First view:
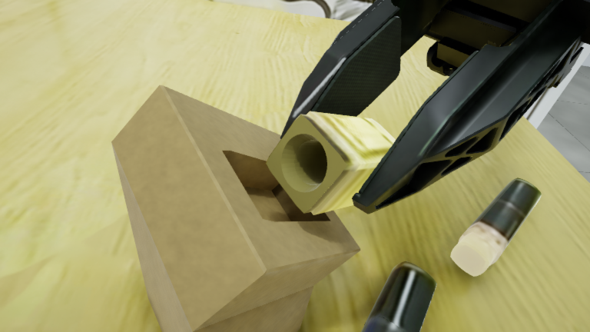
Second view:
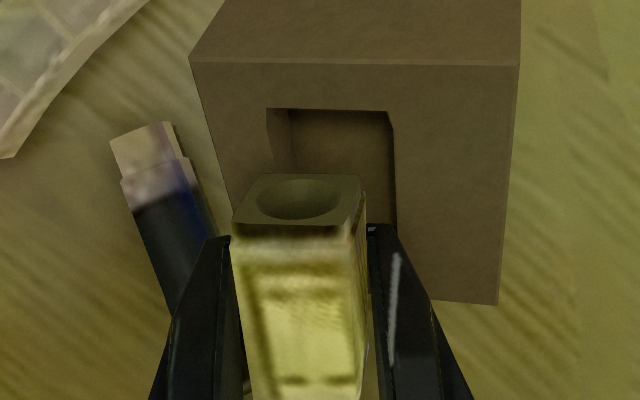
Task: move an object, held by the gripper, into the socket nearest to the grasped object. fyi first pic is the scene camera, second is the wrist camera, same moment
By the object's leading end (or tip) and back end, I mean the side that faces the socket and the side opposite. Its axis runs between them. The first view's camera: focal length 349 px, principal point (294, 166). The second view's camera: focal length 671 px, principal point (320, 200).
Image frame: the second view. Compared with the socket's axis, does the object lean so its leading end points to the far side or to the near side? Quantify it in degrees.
far side, 16°
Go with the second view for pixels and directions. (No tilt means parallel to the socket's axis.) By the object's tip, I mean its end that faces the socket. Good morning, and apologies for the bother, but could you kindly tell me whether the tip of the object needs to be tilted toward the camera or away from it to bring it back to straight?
Toward
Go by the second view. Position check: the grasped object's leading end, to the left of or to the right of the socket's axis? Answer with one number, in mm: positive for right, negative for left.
-0.2
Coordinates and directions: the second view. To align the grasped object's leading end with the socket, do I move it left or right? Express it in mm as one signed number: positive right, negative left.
0.2
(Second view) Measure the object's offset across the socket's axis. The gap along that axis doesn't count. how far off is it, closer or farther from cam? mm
farther, 11.1 mm
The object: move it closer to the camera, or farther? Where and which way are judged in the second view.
Closer
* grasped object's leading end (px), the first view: (323, 183)
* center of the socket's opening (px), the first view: (282, 189)
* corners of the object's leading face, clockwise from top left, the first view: (262, 162), (336, 159), (373, 201), (304, 218)
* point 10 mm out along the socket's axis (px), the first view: (306, 168)
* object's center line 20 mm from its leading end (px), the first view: (361, 137)
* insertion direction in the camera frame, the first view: [-0.71, 0.64, 0.28]
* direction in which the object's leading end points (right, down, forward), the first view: [-0.52, 0.71, 0.47]
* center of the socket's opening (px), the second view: (337, 194)
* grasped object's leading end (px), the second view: (317, 259)
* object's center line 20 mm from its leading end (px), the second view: (298, 320)
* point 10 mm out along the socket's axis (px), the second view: (327, 229)
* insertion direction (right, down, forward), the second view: [0.22, -0.68, 0.70]
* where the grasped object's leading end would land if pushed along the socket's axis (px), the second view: (326, 229)
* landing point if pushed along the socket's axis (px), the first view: (304, 200)
